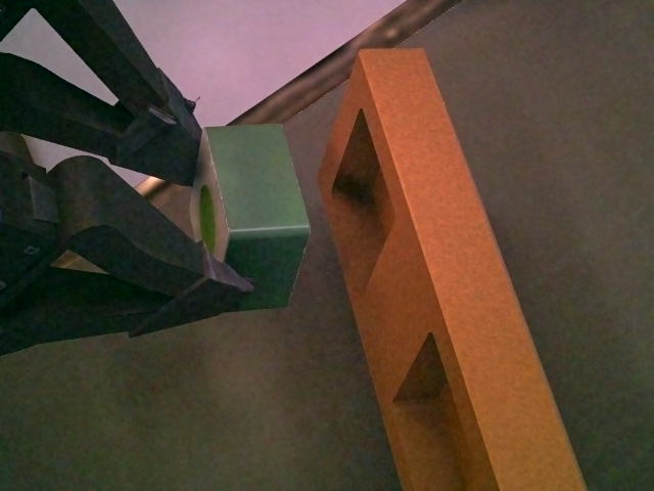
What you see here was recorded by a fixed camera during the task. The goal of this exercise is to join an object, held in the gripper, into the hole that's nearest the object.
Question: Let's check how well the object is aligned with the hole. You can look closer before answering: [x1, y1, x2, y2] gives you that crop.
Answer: [130, 0, 490, 360]
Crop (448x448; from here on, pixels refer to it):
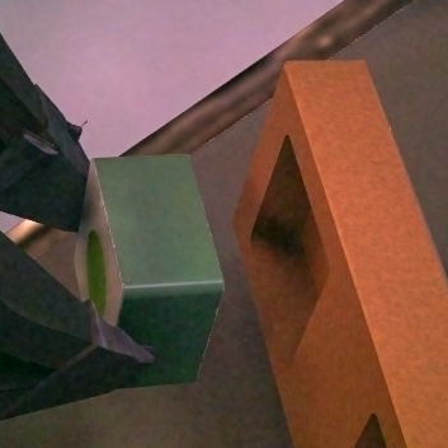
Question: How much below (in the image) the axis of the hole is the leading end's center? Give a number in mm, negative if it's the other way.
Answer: 2.5
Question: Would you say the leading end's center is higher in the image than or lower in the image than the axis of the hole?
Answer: Lower
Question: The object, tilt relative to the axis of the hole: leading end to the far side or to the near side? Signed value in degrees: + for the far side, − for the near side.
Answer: -1
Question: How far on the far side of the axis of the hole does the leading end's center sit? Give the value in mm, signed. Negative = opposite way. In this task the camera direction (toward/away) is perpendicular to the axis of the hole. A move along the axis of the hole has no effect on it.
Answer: 2.6
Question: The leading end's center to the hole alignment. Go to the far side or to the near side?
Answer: Near side
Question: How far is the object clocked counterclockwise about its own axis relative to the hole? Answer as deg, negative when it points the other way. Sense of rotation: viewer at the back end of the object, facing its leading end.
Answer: 0
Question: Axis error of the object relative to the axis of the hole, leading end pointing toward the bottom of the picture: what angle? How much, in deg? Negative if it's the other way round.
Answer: -1
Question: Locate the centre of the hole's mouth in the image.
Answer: (286, 253)
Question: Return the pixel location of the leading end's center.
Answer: (192, 269)
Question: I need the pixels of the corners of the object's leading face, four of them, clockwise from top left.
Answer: (188, 149), (226, 285), (195, 386), (162, 254)
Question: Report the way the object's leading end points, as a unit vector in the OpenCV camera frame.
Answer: [0.95, -0.07, 0.29]
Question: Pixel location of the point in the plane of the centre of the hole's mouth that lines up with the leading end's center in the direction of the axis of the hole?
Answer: (283, 264)
